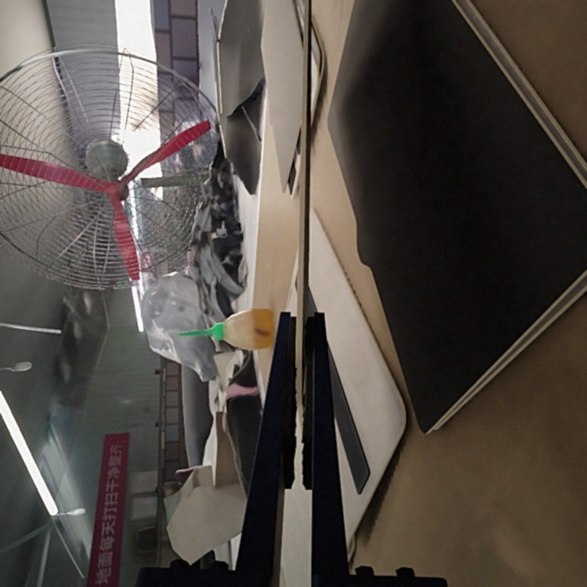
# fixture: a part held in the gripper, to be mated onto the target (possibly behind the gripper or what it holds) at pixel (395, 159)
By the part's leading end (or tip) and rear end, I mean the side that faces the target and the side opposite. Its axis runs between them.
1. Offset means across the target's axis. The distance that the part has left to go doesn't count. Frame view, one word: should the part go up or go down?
up
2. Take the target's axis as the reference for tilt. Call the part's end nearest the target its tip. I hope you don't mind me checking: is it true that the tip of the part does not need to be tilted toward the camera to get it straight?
Yes
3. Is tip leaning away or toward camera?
toward
